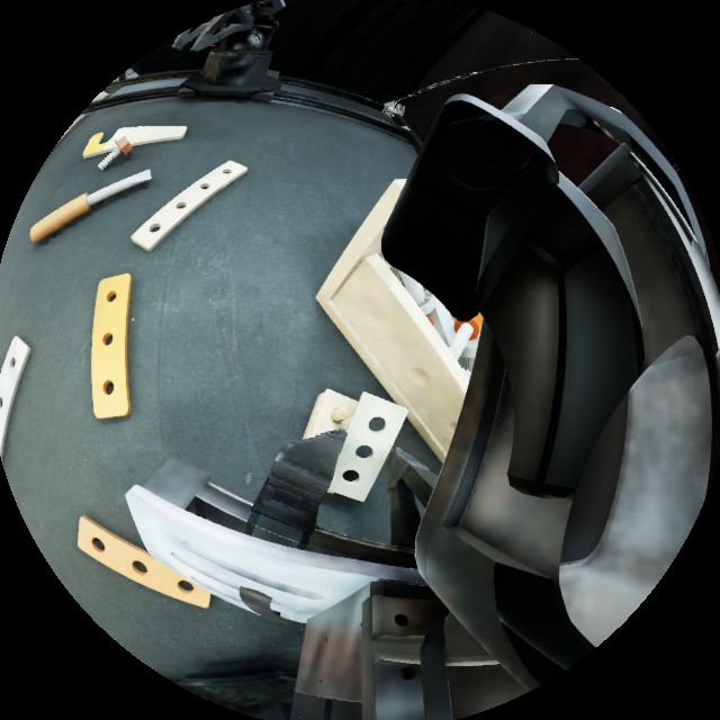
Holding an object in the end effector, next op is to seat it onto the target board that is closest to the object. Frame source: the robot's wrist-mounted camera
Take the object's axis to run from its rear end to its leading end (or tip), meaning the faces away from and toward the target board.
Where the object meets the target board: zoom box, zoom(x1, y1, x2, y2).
zoom(240, 330, 460, 550)
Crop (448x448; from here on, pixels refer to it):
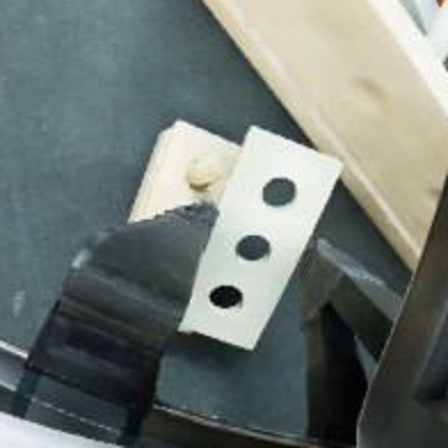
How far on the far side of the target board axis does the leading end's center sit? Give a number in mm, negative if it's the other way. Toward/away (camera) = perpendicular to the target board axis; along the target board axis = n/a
15.2
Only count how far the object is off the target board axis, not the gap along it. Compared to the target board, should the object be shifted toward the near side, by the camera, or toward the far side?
Toward the near side, 15.2 mm.
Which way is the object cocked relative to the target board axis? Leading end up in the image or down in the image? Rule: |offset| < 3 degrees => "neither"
up
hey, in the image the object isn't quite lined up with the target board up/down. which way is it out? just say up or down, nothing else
down
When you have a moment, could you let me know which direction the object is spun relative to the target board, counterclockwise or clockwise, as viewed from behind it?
Counterclockwise
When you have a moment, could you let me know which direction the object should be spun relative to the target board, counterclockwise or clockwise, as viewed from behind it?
Clockwise
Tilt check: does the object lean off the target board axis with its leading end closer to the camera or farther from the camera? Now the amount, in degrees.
22 degrees farther
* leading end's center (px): (251, 244)
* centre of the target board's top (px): (183, 228)
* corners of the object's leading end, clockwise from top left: (251, 124), (342, 161), (251, 343), (166, 315)
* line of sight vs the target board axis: 20 degrees
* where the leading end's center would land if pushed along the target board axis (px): (224, 242)
